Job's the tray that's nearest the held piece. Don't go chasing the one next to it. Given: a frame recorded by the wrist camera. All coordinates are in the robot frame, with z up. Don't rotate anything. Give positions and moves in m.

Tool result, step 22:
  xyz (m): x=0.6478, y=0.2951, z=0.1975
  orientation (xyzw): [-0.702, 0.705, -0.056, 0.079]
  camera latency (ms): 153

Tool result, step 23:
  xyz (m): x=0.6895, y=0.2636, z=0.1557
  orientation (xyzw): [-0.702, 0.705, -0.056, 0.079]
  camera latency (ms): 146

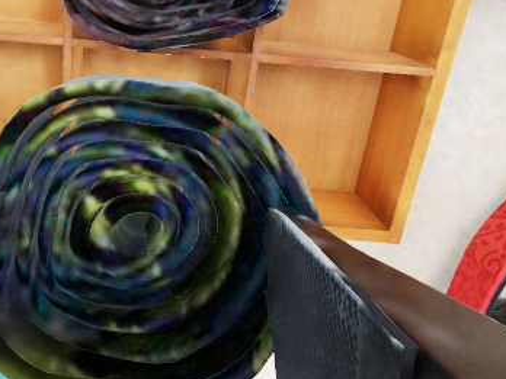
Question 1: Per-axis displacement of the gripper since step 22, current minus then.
x=0.0417, y=-0.0315, z=-0.0418
